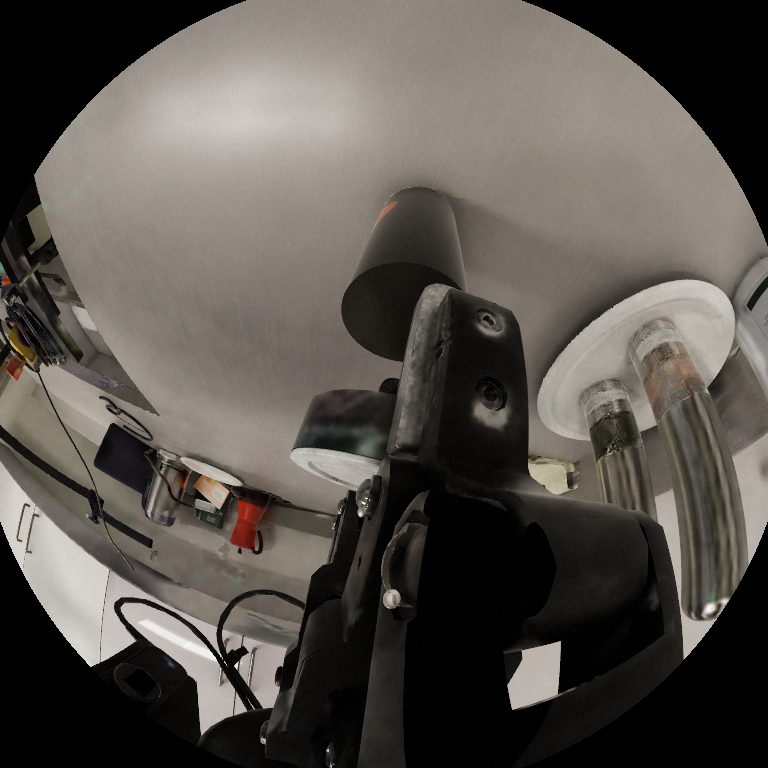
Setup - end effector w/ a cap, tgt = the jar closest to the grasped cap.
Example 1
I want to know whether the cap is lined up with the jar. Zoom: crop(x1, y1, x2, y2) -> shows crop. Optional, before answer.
crop(280, 170, 590, 480)
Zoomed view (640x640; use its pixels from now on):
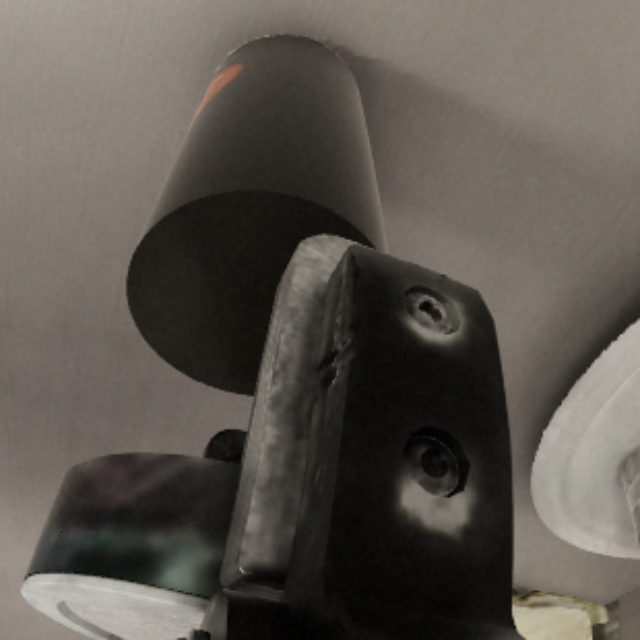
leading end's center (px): (227, 544)
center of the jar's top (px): (258, 308)
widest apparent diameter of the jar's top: 269 px
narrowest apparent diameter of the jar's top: 204 px
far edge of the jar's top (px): (246, 396)
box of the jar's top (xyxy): [126, 191, 394, 397]
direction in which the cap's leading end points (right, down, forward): [0.23, -0.84, 0.48]
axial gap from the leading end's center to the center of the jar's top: 37 mm
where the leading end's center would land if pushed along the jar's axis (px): (257, 326)
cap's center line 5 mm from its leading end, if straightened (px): (221, 584)
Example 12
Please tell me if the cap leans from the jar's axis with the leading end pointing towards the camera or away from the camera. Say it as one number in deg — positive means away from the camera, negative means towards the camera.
-6
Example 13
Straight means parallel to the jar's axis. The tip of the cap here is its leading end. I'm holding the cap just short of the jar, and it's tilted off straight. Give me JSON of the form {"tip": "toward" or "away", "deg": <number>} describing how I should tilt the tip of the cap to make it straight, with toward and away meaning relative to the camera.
{"tip": "away", "deg": 6}
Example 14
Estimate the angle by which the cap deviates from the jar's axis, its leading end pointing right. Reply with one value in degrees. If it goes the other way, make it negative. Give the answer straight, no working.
+5
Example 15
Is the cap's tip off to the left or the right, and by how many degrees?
The right, 5°
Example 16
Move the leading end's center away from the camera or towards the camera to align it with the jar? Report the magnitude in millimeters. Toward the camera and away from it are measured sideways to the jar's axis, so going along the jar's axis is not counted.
towards, 3 mm
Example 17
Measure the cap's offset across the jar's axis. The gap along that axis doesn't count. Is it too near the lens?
No
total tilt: 8°
